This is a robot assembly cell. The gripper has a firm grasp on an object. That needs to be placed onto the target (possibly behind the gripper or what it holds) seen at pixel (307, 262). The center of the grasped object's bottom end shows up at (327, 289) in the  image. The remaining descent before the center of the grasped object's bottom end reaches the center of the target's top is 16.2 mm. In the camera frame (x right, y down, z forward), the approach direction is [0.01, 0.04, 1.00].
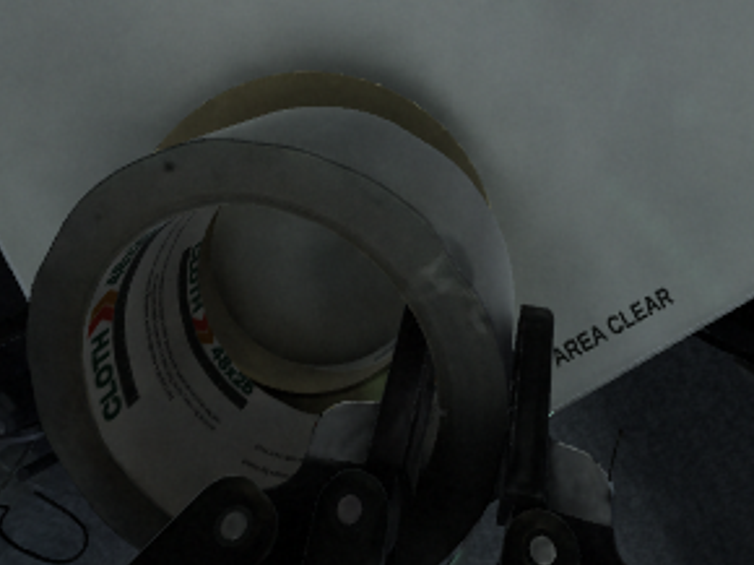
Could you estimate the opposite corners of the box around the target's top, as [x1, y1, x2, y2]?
[116, 70, 499, 459]
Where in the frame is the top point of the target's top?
(309, 69)
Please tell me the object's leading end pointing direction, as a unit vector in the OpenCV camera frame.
[0.16, -0.17, 0.97]
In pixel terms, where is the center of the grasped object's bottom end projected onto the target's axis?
(296, 271)
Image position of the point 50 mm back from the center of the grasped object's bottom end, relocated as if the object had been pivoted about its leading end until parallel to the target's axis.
(288, 339)
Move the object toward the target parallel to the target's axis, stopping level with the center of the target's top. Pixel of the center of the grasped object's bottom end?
(335, 279)
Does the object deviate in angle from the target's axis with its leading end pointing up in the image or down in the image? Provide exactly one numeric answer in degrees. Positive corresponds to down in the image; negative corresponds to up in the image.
-12
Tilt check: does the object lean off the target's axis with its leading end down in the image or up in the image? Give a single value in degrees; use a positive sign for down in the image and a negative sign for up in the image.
-12
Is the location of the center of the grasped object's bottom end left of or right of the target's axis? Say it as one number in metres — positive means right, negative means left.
0.008
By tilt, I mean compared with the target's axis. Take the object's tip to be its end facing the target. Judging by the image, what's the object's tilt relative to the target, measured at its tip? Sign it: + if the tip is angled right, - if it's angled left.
9°
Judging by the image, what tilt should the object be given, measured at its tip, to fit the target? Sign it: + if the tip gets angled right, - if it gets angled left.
-9°
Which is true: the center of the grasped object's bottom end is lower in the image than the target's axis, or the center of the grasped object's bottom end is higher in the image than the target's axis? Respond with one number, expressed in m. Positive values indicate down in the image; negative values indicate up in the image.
0.005
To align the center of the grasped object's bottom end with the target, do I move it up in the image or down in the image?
up
